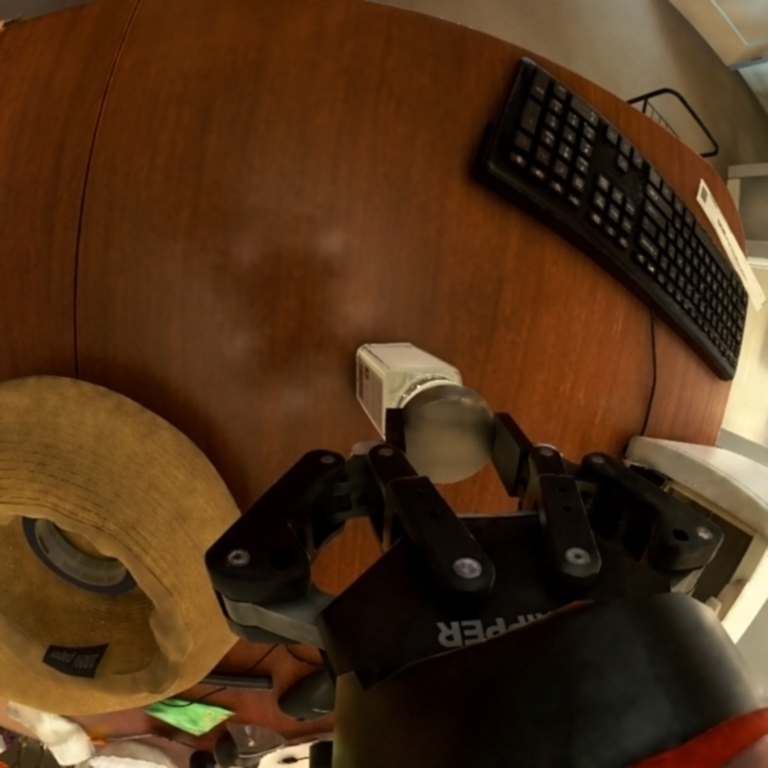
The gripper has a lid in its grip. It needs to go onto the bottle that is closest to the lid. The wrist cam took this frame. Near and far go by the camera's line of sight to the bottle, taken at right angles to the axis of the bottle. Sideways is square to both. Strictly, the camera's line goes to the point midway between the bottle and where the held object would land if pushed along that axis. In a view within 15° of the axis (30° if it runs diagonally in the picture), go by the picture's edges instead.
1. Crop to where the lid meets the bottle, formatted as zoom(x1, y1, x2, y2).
zoom(330, 320, 520, 510)
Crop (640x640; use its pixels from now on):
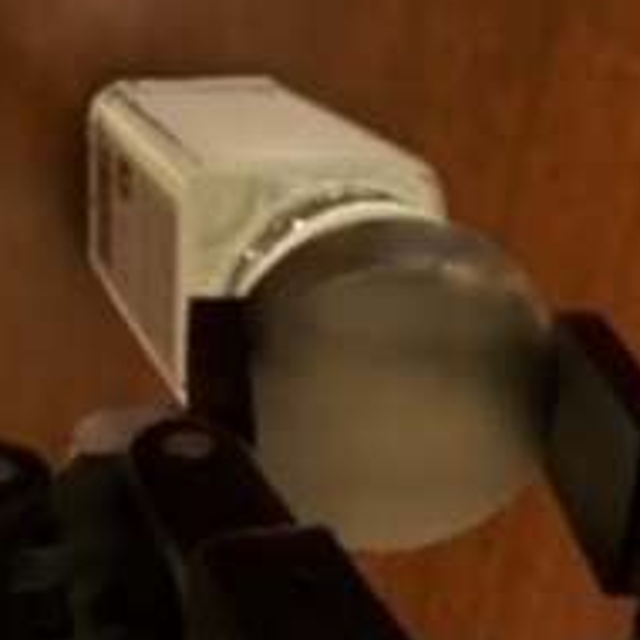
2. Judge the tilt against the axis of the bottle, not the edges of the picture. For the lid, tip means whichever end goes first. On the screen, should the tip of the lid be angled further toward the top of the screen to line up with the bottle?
No
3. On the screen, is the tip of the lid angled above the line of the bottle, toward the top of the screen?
Yes
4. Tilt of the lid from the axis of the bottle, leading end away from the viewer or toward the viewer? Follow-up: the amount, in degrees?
Away, 6°
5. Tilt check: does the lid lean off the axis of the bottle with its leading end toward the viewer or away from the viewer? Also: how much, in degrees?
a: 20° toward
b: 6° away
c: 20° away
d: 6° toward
b
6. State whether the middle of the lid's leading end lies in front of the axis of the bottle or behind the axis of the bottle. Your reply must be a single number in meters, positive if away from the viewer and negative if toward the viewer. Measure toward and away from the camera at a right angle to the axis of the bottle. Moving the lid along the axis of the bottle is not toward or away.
-0.0009
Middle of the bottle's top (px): (376, 349)
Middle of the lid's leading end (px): (384, 370)
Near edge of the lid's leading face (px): (270, 260)
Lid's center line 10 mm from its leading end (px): (396, 407)
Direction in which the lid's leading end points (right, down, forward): [-0.01, -0.36, 0.93]
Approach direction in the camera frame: [-0.25, -0.26, 0.93]
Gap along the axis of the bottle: 0.0068 m
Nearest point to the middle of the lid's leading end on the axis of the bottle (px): (396, 366)
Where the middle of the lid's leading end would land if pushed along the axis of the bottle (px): (365, 353)
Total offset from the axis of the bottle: 0.0017 m
